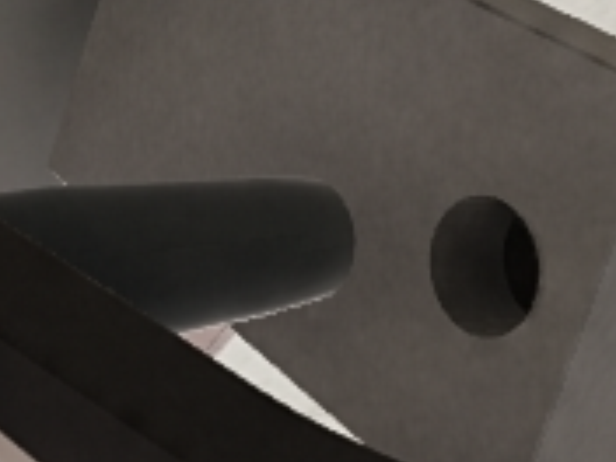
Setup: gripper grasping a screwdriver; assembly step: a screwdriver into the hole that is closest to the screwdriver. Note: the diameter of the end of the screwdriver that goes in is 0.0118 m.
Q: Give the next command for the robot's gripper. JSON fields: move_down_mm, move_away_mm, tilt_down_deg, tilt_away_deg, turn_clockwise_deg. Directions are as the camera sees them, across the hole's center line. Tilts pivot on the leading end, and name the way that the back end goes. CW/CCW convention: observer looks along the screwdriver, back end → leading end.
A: {"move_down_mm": 3.3, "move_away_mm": -1.9, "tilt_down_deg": -3, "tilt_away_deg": 3, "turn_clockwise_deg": 0}
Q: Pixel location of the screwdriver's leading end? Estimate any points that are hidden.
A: (323, 236)
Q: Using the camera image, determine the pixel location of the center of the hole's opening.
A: (482, 265)
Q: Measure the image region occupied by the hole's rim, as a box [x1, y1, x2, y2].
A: [429, 194, 539, 338]
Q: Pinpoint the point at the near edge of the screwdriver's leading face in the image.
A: (364, 234)
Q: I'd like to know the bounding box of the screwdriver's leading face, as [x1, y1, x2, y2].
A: [284, 183, 364, 291]
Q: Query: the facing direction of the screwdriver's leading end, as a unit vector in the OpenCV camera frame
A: [0.66, 0.12, 0.74]
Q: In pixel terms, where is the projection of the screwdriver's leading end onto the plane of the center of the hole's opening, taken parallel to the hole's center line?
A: (465, 232)
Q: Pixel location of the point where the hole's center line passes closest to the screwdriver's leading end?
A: (340, 273)
